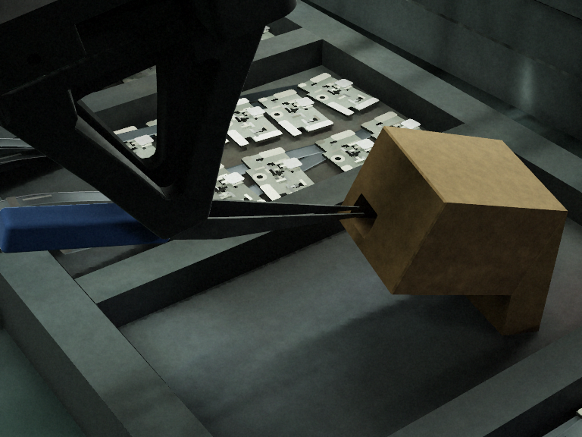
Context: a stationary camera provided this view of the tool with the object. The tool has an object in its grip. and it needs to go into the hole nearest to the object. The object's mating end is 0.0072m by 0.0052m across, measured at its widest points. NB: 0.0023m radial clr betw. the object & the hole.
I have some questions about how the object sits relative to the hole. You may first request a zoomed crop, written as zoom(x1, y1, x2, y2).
zoom(270, 140, 420, 290)
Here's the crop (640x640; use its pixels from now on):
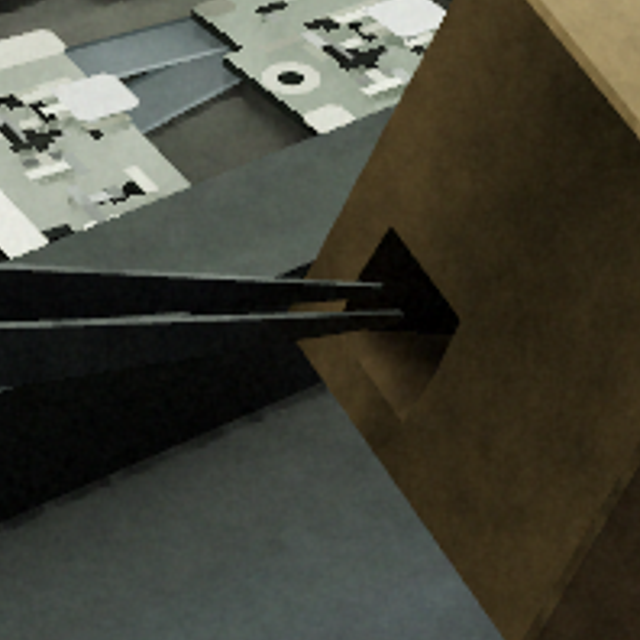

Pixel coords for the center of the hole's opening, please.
x=396, y=323

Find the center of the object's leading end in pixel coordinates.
x=390, y=303

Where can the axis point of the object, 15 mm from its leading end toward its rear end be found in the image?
x=216, y=312

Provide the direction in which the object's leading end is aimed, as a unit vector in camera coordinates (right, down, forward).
[0.86, -0.05, 0.51]

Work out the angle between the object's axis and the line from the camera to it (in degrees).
55.7

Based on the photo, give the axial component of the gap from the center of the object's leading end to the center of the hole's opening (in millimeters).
1.1

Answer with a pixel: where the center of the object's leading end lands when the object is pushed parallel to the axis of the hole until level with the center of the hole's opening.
x=403, y=304

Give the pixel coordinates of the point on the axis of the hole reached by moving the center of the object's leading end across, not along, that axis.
x=384, y=323

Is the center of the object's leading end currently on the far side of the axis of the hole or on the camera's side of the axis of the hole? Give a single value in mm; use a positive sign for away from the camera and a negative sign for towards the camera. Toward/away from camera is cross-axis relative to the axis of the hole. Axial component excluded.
-0.6

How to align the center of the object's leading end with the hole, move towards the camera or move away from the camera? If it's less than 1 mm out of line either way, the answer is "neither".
neither

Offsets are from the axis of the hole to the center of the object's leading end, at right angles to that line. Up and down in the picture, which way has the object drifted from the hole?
Up

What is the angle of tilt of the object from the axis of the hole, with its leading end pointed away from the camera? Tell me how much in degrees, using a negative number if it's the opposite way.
-4.0

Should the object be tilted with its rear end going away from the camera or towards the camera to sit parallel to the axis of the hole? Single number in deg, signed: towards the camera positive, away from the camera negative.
4.0

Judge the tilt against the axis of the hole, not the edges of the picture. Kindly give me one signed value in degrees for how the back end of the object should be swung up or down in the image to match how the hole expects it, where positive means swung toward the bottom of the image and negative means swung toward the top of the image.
-5.4°

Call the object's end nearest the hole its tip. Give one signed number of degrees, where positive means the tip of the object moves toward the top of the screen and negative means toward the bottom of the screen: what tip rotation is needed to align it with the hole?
-5.4
